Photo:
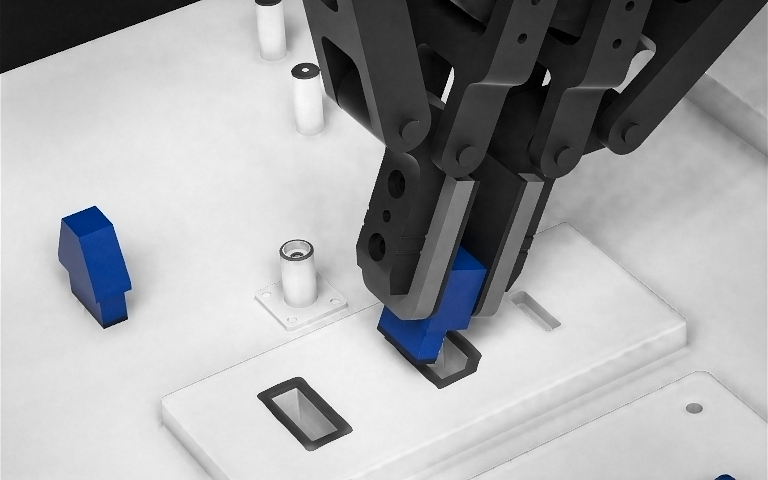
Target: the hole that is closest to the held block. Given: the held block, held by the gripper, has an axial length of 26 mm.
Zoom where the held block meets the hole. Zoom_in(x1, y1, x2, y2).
zoom_in(310, 220, 520, 430)
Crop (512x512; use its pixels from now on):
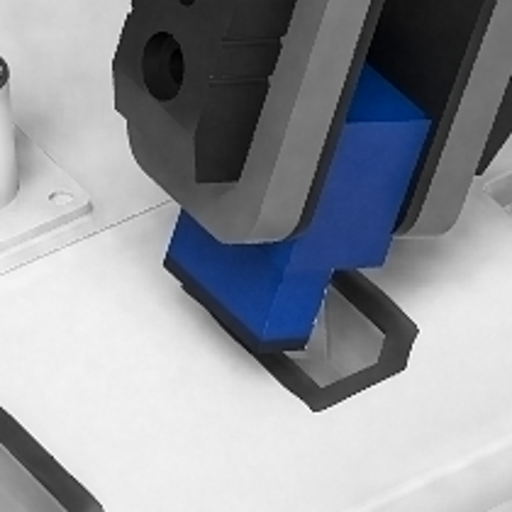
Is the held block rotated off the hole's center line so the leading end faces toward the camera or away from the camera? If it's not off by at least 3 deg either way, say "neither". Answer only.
toward
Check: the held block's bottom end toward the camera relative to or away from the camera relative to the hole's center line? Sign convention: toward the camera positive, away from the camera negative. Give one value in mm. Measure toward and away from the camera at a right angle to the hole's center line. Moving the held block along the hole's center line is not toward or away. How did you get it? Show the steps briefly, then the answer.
Leading end at (241, 306), hole at (312, 319)
Gap along the axis ≈ 5.2 mm
Pushed straight in, it lands at (243, 348)
Its miss has a component of 25.2 px toward the camera
Scale that way ≈ 6.62 px/mm
Offset = 25.2 / 6.62 = 3.8 mm
Answer: 3.8
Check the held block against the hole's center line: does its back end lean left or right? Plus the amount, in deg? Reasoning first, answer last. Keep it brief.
Leading end at (241, 306)
10 mm back along its center line: (271, 216)
If it were straight, that would be at (236, 225)
The difference has a component of 35.5 px right
At about 10.55 px/mm, that's 35.5 / 10.55 = 3.4 mm
Its back end leans asin(3.4 / 10) = 20° that way, so its leading end points left
Answer: right, 20 deg
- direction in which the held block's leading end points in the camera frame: [-0.28, 0.87, 0.39]
